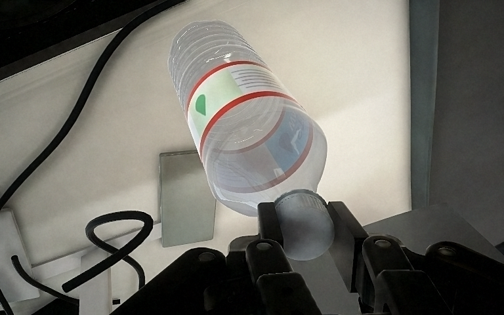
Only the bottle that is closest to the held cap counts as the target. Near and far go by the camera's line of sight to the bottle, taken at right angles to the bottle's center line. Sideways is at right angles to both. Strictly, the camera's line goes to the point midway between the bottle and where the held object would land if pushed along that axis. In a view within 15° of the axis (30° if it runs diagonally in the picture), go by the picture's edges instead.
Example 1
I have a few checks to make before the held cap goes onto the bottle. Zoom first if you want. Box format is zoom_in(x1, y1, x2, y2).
zoom_in(230, 130, 340, 240)
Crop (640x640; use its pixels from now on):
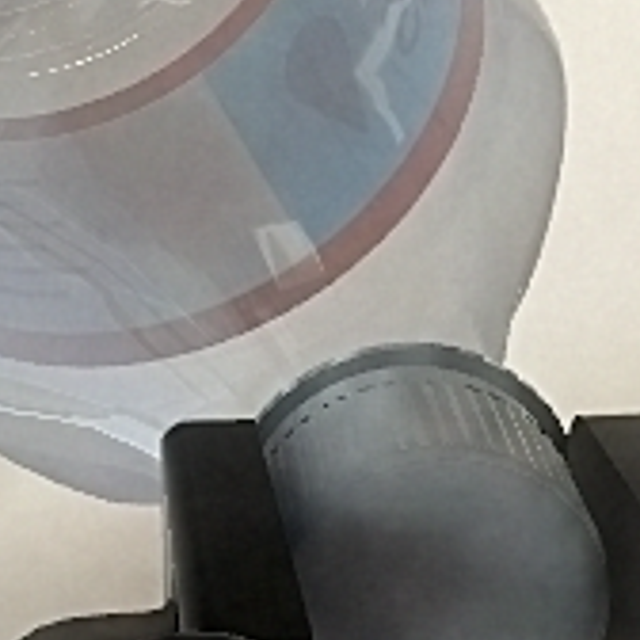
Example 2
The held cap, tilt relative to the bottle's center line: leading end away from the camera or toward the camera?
away
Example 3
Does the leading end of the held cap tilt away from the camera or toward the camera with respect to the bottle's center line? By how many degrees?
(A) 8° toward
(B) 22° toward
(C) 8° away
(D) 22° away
D
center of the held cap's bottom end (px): [399, 499]
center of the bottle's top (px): [369, 450]
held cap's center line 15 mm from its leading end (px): [432, 604]
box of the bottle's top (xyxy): [231, 336, 505, 556]
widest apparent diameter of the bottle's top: 298 px
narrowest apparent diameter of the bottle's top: 189 px
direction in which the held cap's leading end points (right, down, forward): [-0.04, -0.36, 0.93]
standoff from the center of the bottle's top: 0.006 m
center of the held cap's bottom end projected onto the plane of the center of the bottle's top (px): [370, 449]
